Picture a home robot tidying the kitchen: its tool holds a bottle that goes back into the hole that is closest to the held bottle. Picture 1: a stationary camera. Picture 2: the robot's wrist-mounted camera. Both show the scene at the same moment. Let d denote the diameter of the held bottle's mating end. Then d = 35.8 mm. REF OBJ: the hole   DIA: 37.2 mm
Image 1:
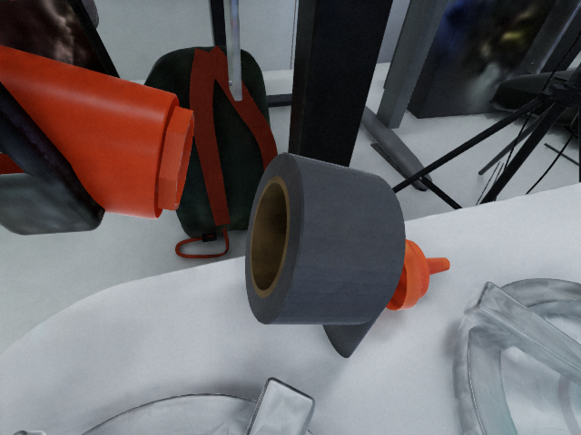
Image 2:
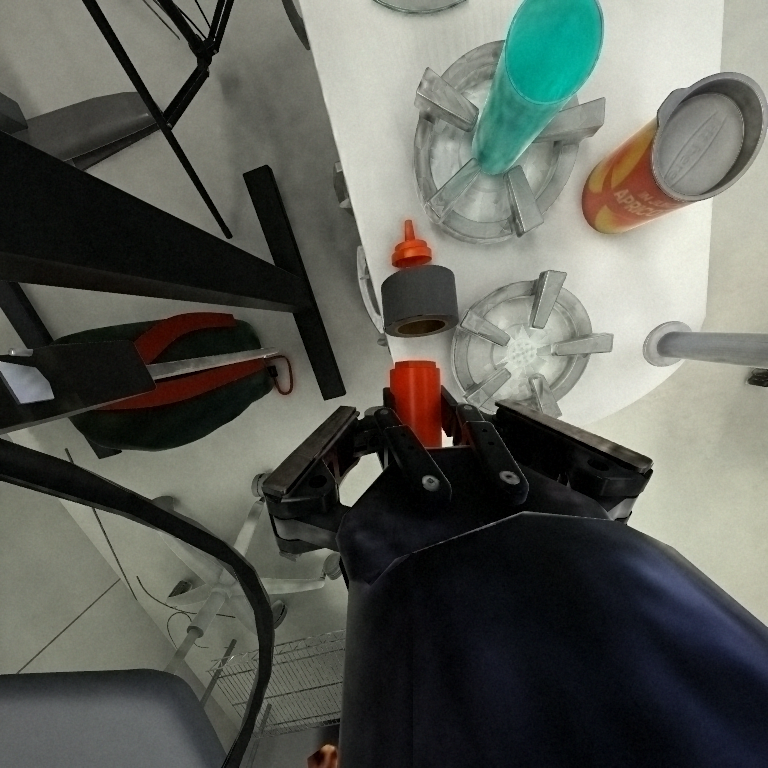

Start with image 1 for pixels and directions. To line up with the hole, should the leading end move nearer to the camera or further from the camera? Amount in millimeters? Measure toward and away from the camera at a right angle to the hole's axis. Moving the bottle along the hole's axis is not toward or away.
further, 5 mm

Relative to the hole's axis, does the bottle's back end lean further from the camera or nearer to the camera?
further
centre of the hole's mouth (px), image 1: (266, 235)
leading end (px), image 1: (185, 162)
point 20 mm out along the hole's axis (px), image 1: (207, 228)
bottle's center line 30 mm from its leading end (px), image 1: (64, 135)
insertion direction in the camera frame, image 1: [0.92, 0.14, 0.37]
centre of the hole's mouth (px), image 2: (421, 327)
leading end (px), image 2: (414, 362)
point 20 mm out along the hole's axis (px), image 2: (423, 352)
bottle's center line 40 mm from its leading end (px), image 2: (414, 419)
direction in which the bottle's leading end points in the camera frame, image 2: [0.00, -1.00, 0.02]
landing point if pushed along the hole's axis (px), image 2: (410, 322)
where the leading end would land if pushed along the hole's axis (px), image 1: (279, 181)

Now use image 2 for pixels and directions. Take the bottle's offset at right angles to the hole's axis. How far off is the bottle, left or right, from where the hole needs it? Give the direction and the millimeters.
7 mm left

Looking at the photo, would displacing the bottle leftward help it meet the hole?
No
